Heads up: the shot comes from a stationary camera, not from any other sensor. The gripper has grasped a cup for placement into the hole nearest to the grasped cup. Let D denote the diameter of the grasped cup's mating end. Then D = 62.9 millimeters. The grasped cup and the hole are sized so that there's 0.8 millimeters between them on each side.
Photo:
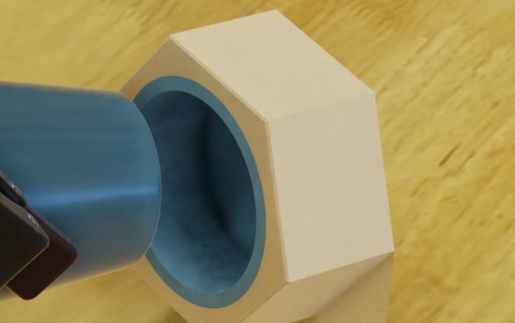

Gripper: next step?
Tilt the cup's tail end 8 degrees toward the bottom of the picture and 4 degrees nearer to the camera, pivoting on its leading end. Shift the cup 0.0099 m toward the bottom of the picture and 0.0014 m nearer to the camera. Then guide it straight in.
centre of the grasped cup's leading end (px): (118, 179)
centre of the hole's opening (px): (190, 192)
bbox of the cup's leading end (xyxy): [74, 90, 164, 267]
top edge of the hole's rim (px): (163, 92)
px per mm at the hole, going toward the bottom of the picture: 3.2
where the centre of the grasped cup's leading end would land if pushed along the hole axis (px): (179, 162)
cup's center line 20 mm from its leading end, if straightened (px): (65, 193)
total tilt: 9 degrees
